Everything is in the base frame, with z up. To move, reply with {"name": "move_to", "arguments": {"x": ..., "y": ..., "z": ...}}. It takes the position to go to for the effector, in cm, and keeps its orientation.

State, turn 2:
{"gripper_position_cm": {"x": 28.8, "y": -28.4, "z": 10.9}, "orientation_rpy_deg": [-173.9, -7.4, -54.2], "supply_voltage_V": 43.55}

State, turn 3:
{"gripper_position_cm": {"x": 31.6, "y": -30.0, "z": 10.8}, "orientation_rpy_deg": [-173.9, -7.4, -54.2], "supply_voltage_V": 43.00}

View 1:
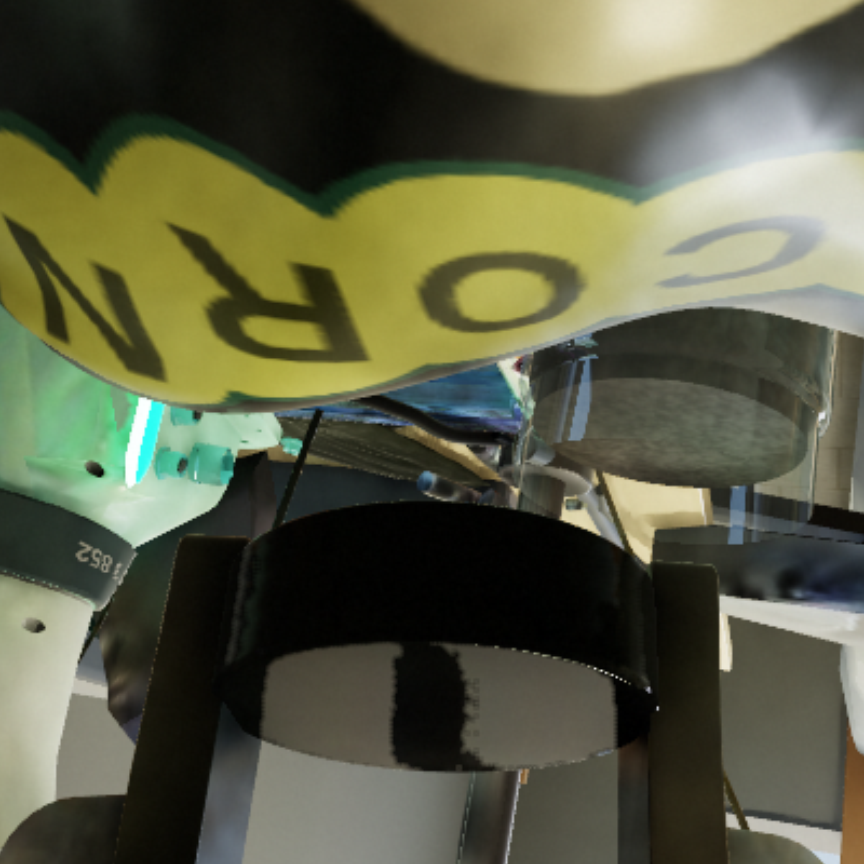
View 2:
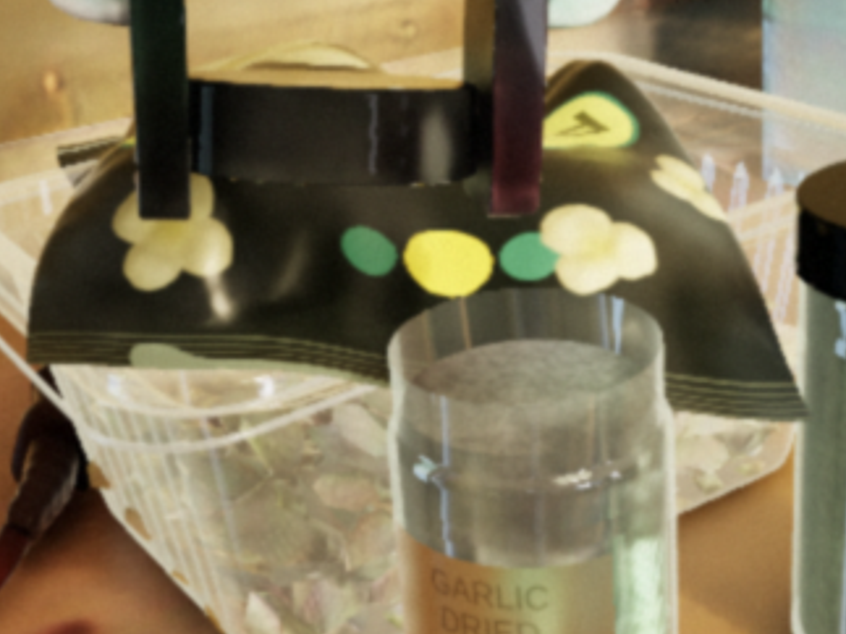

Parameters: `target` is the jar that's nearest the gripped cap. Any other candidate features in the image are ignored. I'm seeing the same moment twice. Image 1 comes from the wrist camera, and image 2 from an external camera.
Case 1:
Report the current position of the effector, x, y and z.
{"x": 31.6, "y": -30.0, "z": 10.8}

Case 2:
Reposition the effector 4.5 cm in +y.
{"name": "move_to", "arguments": {"x": 31.6, "y": -25.5, "z": 10.8}}
